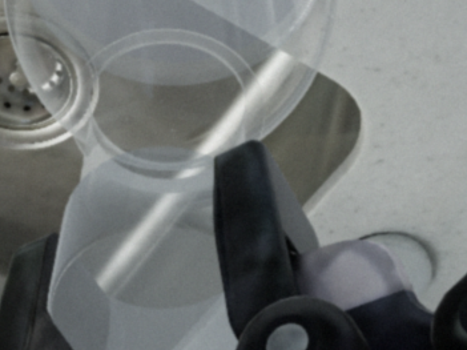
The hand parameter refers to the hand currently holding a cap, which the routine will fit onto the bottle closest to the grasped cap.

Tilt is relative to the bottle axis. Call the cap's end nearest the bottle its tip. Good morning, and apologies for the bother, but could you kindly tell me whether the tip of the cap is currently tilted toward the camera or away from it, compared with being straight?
Away

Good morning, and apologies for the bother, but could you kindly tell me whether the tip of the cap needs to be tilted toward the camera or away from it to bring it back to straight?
Toward

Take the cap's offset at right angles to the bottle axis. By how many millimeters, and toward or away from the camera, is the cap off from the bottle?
4 mm away from the camera.

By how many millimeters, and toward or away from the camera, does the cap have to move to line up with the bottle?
4 mm toward the camera.
